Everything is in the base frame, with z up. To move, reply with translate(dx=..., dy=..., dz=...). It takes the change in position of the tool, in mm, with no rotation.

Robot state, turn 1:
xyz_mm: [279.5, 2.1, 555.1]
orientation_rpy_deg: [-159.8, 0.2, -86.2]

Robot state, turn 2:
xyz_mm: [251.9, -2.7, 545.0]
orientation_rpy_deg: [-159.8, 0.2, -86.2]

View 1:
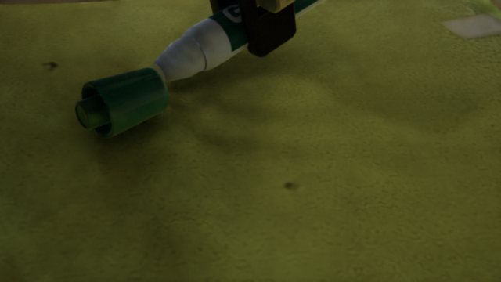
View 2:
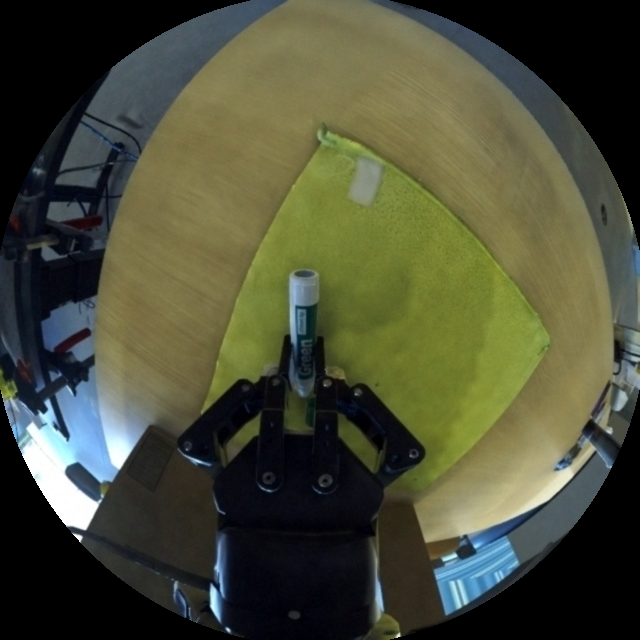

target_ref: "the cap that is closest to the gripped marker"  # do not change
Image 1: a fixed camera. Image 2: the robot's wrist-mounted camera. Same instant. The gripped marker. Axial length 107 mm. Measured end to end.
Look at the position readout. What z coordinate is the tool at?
545.0
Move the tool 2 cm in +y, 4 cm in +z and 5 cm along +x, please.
translate(dx=50.0, dy=20.0, dz=40.0)
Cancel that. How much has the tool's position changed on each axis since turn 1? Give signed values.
[-27.6, -4.8, -10.1]
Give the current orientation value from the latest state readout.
[-159.8, 0.2, -86.2]
